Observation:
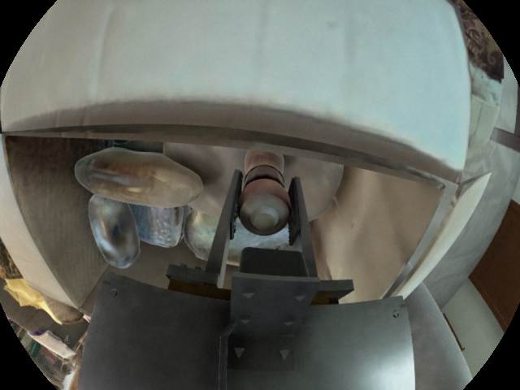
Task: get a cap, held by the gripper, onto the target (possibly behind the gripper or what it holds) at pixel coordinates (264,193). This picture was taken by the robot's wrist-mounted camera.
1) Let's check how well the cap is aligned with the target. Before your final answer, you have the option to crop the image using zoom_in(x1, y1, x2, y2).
zoom_in(210, 160, 310, 260)
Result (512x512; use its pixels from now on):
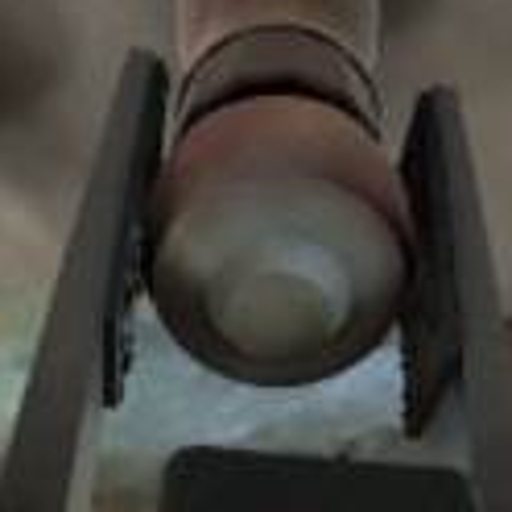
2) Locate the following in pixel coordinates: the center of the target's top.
(276, 172)
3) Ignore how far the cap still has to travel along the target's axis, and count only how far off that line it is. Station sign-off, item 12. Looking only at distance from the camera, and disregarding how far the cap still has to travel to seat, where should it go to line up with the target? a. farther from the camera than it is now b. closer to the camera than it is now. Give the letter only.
b
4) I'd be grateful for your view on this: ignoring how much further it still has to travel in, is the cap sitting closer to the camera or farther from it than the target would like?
farther
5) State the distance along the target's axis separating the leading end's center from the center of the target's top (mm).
2.3 mm
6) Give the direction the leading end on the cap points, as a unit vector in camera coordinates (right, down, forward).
[0.01, -0.46, 0.89]
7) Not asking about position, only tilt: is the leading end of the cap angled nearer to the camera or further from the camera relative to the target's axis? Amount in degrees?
Nearer, 1.1°
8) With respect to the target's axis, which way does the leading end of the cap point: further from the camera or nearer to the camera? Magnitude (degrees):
Nearer, 1.1°
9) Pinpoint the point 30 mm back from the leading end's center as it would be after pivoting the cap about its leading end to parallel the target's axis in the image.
(277, 313)
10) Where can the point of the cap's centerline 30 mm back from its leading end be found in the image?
(279, 317)
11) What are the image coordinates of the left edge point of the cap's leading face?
(156, 207)
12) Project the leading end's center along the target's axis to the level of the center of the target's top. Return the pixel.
(277, 201)
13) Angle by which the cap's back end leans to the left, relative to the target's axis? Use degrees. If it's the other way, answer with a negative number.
-0.6
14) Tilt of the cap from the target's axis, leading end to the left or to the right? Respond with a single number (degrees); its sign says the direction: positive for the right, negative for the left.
-0.6
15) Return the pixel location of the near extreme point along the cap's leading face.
(278, 93)
